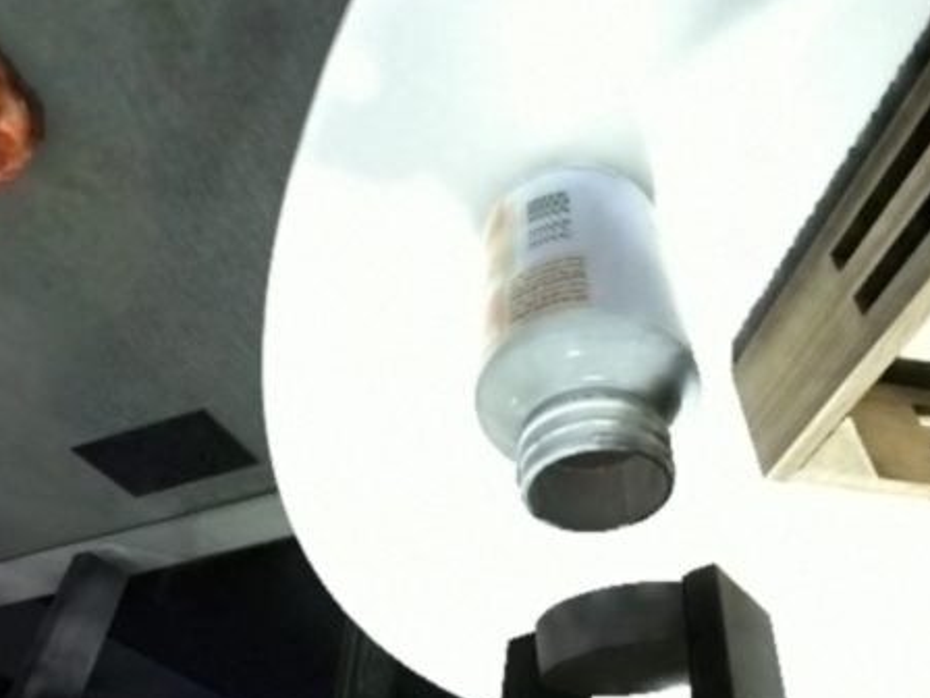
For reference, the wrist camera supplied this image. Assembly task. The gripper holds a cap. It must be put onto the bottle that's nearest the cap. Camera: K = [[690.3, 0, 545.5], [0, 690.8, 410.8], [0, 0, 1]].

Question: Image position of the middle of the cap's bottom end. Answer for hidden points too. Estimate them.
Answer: [632, 617]
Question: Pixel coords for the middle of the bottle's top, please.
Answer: [597, 492]
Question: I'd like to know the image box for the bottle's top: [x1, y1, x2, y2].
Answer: [520, 445, 674, 533]
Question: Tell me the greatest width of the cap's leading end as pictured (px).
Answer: 197 px
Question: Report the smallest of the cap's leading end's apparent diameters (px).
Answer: 63 px
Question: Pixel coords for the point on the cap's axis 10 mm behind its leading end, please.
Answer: [640, 667]
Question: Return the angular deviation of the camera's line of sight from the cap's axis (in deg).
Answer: 72°
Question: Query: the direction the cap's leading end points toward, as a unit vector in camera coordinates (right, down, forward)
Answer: [-0.09, -0.81, 0.57]
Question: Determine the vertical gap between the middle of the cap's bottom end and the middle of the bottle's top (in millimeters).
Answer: 27 mm
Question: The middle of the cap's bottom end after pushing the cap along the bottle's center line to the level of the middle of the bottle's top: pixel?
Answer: [618, 507]
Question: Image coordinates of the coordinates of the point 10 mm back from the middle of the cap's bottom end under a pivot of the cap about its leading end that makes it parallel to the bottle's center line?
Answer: [638, 666]
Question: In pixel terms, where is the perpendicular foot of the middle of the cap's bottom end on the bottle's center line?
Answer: [609, 605]
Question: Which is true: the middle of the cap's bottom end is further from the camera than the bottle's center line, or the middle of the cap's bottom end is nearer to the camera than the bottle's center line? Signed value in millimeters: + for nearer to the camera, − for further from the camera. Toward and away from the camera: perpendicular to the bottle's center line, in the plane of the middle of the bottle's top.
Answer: -7
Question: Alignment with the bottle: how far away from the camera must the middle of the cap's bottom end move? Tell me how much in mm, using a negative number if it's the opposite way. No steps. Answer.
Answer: -7
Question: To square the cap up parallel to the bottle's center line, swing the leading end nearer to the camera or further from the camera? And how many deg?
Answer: further, 6°
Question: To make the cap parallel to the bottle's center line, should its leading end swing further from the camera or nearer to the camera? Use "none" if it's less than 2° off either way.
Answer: further
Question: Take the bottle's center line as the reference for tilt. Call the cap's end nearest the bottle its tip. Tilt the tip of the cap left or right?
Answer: Right
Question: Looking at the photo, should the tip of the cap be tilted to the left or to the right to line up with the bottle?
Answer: To the right.
